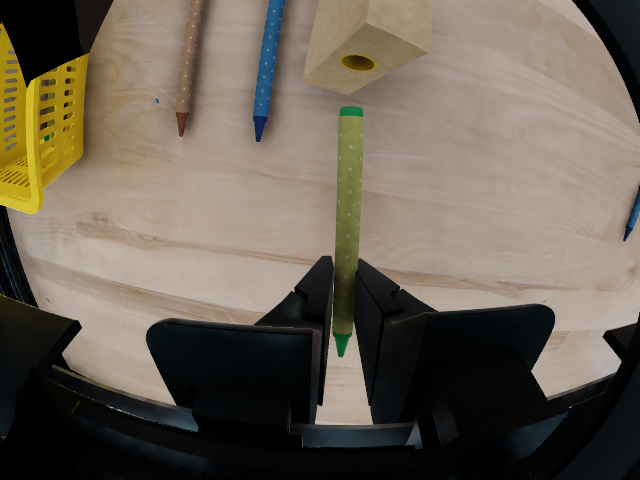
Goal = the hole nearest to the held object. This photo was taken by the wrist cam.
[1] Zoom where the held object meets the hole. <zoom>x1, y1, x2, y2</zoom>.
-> <zoom>290, 50, 470, 230</zoom>
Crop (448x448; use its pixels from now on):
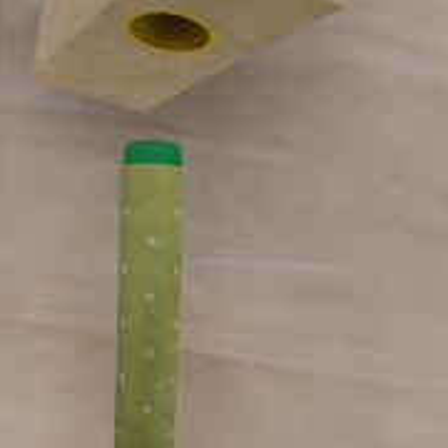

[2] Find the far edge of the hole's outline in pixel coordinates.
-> (166, 50)

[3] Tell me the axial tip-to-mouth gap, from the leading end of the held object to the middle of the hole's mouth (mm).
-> 16.5

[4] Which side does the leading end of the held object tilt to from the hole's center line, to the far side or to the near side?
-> Near side

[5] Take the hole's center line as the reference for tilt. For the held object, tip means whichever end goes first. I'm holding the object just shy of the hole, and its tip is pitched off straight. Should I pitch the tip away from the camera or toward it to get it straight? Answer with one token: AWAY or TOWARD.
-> AWAY

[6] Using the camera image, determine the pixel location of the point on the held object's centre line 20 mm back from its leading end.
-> (149, 299)

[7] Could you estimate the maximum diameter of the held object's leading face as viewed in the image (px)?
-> 60

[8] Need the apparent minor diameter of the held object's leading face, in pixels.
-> 9

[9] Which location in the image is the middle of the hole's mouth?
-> (169, 32)

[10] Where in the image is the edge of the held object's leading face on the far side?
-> (151, 149)

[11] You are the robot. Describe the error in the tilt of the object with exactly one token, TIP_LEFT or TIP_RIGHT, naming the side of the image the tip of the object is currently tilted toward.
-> TIP_LEFT

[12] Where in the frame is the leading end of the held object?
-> (152, 144)

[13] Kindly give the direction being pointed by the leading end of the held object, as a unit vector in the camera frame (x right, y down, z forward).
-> [0.02, -0.96, -0.29]

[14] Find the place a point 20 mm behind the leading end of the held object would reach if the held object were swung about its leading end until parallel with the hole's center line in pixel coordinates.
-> (129, 296)

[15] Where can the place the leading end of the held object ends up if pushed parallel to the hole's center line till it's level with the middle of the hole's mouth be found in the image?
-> (169, 33)
